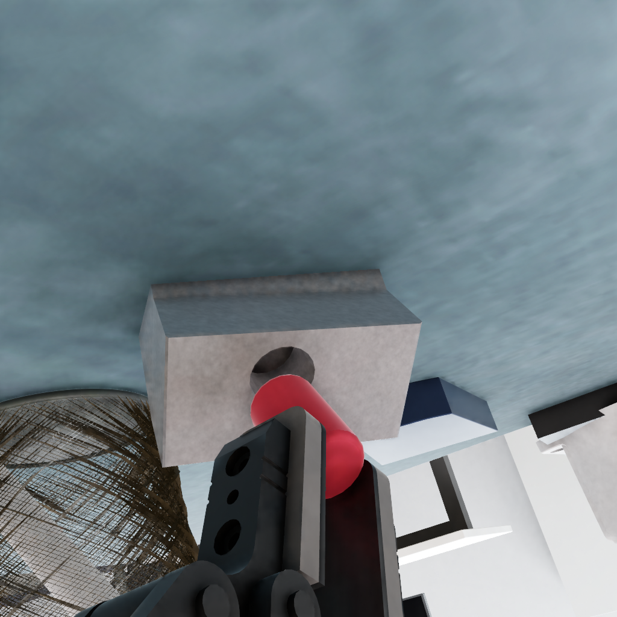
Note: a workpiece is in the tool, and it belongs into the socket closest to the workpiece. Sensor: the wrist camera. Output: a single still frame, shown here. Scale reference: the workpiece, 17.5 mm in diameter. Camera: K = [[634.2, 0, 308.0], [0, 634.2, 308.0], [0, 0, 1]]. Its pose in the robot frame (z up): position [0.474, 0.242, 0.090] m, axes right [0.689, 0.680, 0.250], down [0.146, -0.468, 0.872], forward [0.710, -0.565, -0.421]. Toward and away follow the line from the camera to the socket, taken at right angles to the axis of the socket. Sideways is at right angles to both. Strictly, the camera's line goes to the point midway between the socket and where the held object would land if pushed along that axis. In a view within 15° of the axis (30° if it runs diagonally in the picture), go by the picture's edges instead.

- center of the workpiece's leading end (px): [281, 403]
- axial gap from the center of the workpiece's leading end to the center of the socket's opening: 9.0 mm

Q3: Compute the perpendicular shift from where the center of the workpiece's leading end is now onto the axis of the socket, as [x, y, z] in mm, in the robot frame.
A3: [1.9, 3.0, -1.2]
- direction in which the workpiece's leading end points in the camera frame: [-0.41, -0.36, 0.84]

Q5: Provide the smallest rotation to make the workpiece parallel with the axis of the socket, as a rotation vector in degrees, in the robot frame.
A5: [4, -1, 3]
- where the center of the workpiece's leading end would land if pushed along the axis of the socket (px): [271, 385]

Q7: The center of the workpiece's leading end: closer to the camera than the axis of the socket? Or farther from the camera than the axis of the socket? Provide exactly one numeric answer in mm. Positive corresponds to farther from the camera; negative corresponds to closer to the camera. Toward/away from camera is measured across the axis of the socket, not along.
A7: 0.4
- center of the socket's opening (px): [282, 376]
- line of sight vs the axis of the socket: 36°

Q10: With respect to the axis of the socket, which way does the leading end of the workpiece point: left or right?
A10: left
